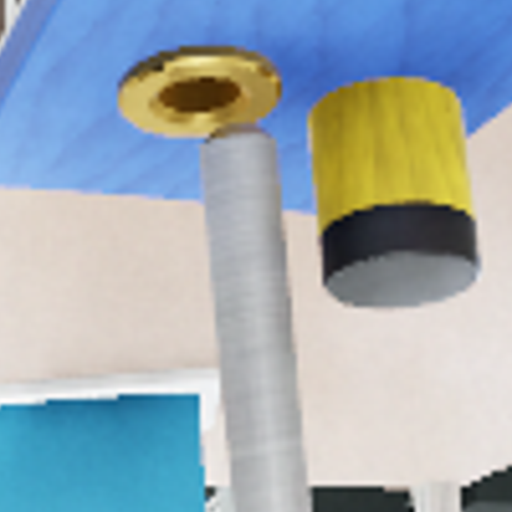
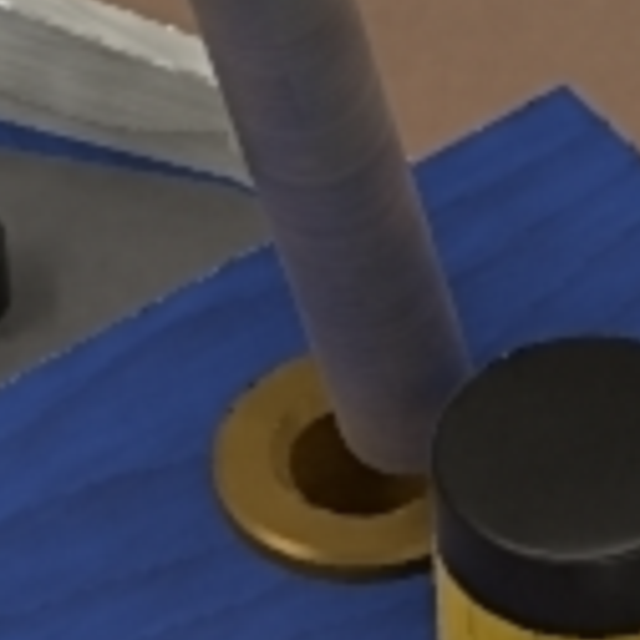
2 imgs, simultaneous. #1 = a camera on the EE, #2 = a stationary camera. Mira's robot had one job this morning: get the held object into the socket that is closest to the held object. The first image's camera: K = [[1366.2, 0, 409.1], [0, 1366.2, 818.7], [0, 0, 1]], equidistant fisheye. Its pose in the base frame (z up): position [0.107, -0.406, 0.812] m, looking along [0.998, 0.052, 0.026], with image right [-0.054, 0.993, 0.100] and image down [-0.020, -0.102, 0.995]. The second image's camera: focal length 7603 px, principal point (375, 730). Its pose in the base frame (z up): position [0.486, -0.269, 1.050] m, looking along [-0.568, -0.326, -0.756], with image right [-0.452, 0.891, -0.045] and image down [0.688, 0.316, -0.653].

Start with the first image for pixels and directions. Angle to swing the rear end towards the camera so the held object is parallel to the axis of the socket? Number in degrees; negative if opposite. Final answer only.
16
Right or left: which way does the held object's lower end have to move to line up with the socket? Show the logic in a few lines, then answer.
Leading end at (236, 127), socket at (200, 101)
Gap along the axis ≈ 3.4 mm
Pushed straight in, it lands at (234, 98)
Its miss has a component of 34.3 px right
Scale that way ≈ 9.76 px/mm
Offset = 34.3 / 9.76 = 3.5 mm
=> Left
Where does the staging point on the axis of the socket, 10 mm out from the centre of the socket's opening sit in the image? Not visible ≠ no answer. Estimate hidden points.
(205, 185)
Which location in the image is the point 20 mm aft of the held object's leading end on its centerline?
(253, 314)
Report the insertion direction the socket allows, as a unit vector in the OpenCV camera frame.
[-0.10, -0.99, -0.03]
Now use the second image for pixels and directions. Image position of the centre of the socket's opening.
(363, 448)
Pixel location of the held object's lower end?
(416, 426)
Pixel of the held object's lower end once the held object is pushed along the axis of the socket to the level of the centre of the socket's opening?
(418, 468)
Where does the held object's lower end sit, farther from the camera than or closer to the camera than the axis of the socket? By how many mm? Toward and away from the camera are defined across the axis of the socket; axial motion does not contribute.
1.9 mm closer
